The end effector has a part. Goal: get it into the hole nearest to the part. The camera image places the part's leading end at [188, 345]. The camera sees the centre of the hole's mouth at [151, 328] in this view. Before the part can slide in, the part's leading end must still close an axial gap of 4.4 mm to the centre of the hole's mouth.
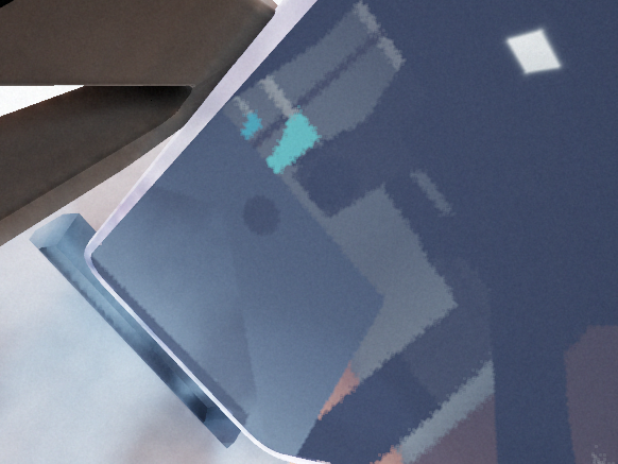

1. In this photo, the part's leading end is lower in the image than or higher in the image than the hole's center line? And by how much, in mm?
lower, 8.4 mm

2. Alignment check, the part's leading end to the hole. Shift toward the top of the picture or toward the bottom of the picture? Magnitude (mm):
up, 8.4 mm

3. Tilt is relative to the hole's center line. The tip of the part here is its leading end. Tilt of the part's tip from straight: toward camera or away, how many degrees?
Away, 6°

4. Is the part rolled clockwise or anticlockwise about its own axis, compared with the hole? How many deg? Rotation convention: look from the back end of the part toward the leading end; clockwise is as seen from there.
anticlockwise, 1°

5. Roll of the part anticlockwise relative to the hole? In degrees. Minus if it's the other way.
+1

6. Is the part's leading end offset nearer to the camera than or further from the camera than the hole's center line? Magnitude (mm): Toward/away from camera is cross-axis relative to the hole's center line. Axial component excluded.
further, 6.5 mm

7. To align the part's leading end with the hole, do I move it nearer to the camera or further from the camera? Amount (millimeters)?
nearer, 6.5 mm

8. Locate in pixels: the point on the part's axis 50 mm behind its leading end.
[297, 326]

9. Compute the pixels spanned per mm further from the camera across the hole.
3.5

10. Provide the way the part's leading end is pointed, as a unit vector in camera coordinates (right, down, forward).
[-0.57, 0.33, 0.75]

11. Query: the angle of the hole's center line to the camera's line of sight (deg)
25°

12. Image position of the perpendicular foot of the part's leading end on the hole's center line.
[157, 325]

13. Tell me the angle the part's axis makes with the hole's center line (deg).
7°
